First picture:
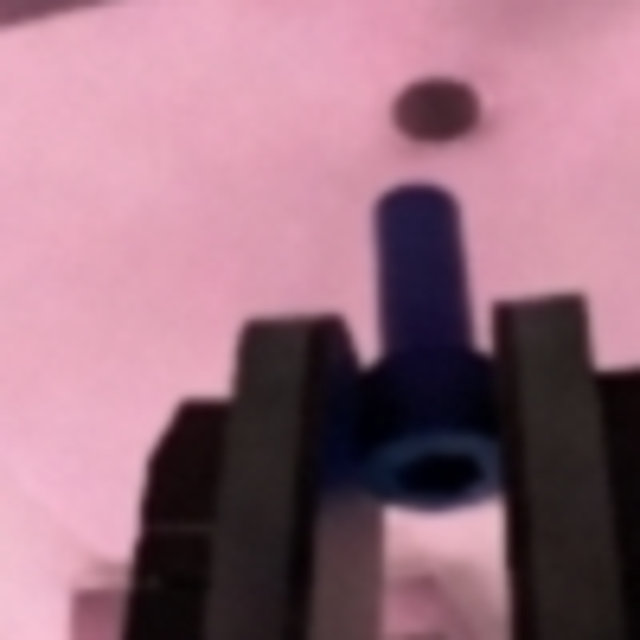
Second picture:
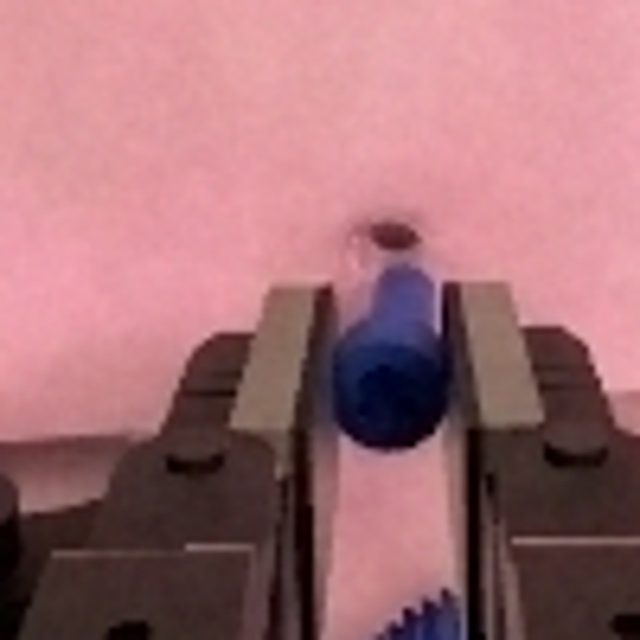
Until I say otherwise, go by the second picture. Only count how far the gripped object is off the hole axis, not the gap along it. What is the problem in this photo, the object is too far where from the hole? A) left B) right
B

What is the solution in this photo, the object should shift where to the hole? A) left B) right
A
